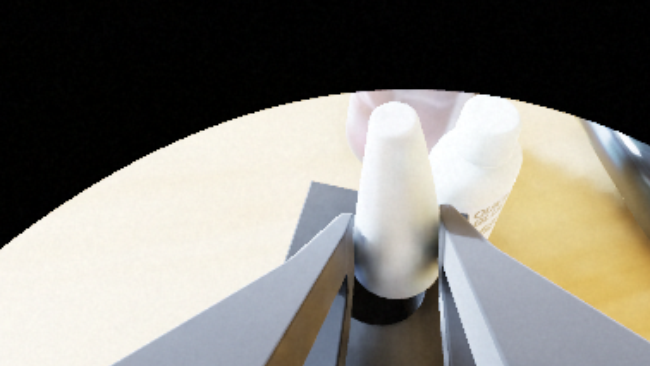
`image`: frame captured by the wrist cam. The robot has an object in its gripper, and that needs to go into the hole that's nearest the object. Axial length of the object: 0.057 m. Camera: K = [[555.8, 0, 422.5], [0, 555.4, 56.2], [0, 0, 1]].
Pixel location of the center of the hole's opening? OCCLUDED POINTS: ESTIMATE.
[378, 279]

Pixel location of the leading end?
[397, 256]

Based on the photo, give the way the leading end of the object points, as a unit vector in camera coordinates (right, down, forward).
[-0.02, 0.70, 0.71]

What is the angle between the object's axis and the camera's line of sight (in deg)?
25°

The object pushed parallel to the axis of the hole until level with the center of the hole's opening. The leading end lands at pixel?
[394, 263]

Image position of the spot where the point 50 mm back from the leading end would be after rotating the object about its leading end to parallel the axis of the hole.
[439, 120]

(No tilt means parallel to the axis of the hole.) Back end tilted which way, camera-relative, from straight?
Toward the camera.

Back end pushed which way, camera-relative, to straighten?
Away from the camera.

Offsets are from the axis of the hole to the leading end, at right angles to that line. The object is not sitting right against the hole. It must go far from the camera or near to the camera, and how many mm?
Near to the camera, by 6 mm.

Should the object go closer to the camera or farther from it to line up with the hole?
Closer

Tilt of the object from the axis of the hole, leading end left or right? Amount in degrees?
right, 8°

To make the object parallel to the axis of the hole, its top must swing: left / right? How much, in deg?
right, 8°
